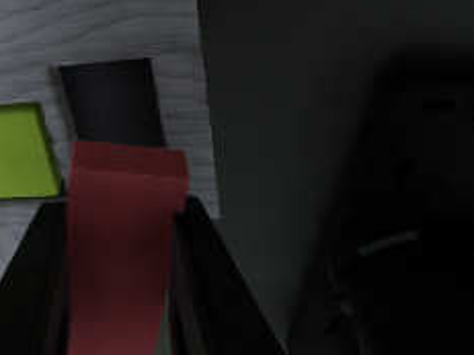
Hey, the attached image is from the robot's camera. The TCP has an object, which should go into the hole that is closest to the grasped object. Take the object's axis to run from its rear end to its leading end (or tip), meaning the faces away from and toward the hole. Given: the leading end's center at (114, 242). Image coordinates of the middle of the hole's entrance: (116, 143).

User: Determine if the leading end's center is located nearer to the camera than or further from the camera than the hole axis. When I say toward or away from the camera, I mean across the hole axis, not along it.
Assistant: nearer
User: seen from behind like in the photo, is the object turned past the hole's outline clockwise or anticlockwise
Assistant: clockwise
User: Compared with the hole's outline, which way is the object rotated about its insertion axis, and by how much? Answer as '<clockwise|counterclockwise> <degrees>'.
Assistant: clockwise 16
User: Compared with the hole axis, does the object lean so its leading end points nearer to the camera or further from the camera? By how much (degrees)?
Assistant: further, 11 degrees
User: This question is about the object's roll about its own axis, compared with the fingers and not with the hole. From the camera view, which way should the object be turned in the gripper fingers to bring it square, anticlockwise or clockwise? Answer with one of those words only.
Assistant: anticlockwise
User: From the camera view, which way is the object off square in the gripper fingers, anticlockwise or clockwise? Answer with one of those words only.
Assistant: clockwise
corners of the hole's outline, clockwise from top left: (44, 68), (151, 57), (177, 208), (87, 213)
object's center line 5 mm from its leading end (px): (114, 264)
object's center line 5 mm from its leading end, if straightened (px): (113, 268)
